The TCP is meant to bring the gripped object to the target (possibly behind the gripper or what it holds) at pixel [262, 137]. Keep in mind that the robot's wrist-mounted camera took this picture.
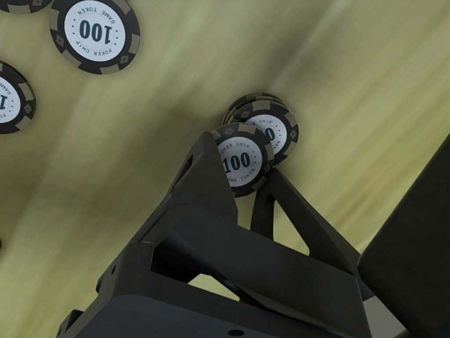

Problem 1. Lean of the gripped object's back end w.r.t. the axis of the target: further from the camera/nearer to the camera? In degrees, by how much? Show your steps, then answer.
If it were straight, the gripped object would be seen about 33° from end-on
It's seen about 25° from end-on
Its back end leans 33 - 25 = 8° nearer to the camera, so its leading end points further from the camera
Answer: Nearer, 8 degrees
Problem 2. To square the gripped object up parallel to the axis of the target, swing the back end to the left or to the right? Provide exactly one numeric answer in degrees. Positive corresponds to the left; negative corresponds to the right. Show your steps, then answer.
Leading end at [235, 160]
10 mm back along its center line: [240, 167]
If it were straight, that would be at [237, 171]
The difference has a component of 3.6 px to the right
At about 2.03 px/mm, that's 3.6 / 2.03 = 1.8 mm
Its back end leans asin(1.8 / 10) = 10° that way, so its leading end points to the left
Answer: 10
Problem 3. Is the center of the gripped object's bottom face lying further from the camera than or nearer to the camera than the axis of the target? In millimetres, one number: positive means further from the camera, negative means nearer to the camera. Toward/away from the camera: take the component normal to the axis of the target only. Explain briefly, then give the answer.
Leading end at [235, 160], target at [262, 137]
Gap along the axis ≈ 11.6 mm
Pushed straight on, it lands at [232, 148]
Its miss has a component of 2.4 px further from the camera
Scale that way ≈ 1.6 px/mm
Offset = 2.4 / 1.6 = 1.5 mm
Answer: 1.5
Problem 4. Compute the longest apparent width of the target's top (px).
76 px
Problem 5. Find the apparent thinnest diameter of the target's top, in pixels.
64 px
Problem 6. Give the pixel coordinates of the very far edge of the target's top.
[269, 167]
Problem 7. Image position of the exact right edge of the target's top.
[298, 126]
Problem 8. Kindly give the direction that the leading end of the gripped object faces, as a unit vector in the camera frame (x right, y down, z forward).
[-0.22, -0.36, 0.91]
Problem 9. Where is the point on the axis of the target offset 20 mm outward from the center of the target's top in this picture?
[269, 157]
